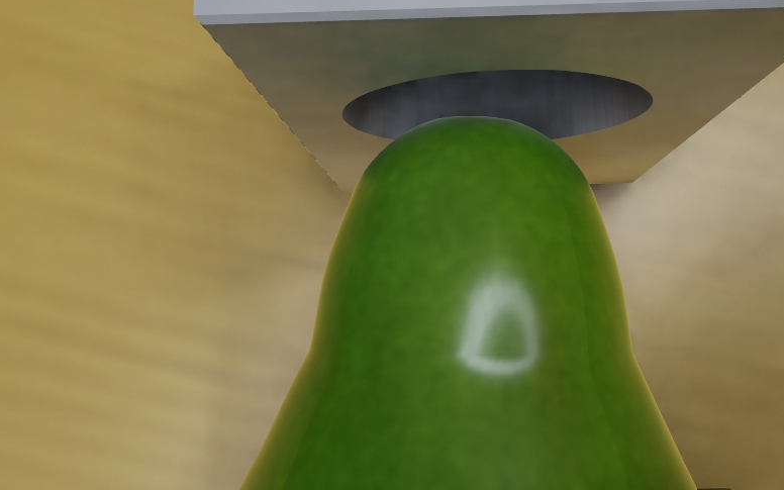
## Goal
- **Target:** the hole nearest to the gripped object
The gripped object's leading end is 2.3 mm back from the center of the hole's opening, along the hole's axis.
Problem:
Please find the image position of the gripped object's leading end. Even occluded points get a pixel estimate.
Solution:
(474, 119)

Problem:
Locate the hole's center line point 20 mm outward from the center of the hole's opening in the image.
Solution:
(504, 269)

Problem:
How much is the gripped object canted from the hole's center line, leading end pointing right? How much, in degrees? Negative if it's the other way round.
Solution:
3

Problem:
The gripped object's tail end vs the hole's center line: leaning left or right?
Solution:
Left

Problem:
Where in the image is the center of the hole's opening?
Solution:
(497, 113)

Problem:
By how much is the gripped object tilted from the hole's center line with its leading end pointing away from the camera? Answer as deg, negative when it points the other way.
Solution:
-6

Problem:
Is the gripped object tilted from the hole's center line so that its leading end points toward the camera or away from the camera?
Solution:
Toward

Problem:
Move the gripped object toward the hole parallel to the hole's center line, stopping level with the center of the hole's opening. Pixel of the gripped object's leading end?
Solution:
(473, 100)

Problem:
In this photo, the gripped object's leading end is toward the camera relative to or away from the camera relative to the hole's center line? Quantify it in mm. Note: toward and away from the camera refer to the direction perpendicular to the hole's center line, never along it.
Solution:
Toward, 7.1 mm

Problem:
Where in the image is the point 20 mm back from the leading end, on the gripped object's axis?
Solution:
(471, 286)

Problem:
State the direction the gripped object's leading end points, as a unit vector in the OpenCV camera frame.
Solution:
[0.01, -1.00, 0.06]
